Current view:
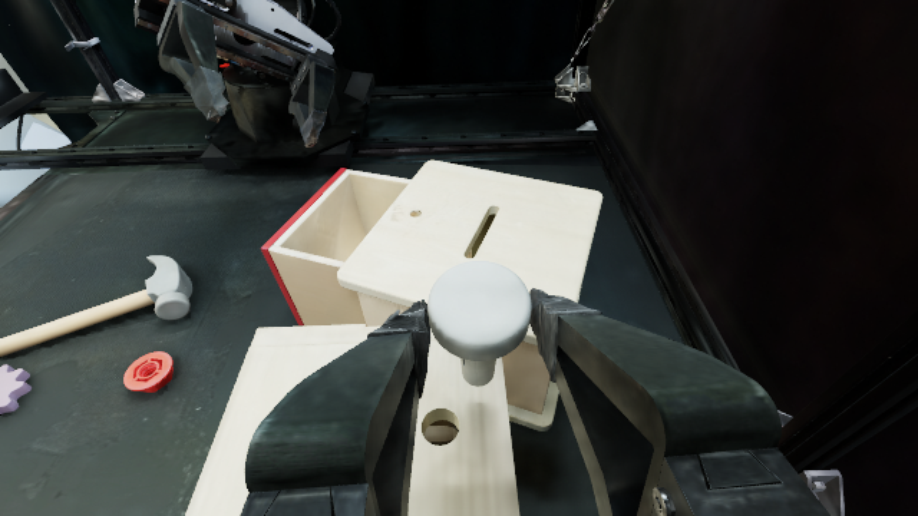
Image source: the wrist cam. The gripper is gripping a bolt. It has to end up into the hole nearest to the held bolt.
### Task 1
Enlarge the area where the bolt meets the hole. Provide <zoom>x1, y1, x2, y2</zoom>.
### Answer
<zoom>310, 256, 570, 516</zoom>
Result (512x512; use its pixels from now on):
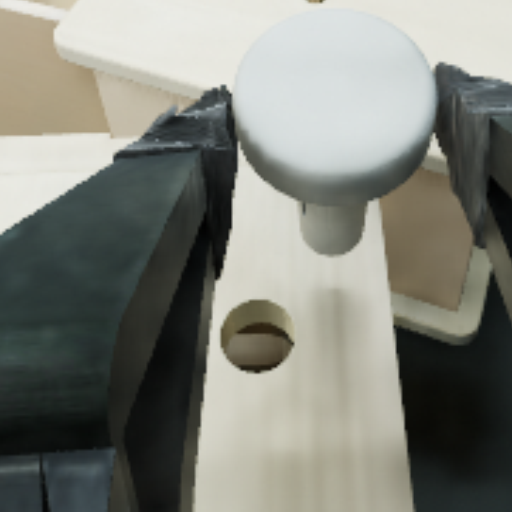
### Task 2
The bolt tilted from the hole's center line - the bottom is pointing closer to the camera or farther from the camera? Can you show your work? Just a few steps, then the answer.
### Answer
If it were straight, the bolt would be seen about 31° from end-on
It's seen about 24° from end-on
Its top leans 31 - 24 = 7° closer to the camera, so its bottom points farther from the camera
Answer: farther
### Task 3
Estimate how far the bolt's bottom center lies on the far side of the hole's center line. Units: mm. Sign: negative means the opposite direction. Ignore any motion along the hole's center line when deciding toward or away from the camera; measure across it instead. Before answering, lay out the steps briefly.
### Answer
Bottom at (331, 226), hole at (257, 334)
Gap along the axis ≈ 18.7 mm
Pushed straight in, it lands at (331, 269)
Its miss has a component of 60.6 px farther from the camera
Scale that way ≈ 4.25 px/mm
Offset = 60.6 / 4.25 = 14.3 mm
Answer: 14.3
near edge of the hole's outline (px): (258, 373)
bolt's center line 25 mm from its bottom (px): (332, 172)
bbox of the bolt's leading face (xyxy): [299, 196, 364, 257]
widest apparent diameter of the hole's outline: 76 px
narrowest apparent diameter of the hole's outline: 72 px
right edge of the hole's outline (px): (295, 332)
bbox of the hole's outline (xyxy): [219, 299, 295, 372]
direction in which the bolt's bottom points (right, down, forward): [0.03, 0.62, 0.78]
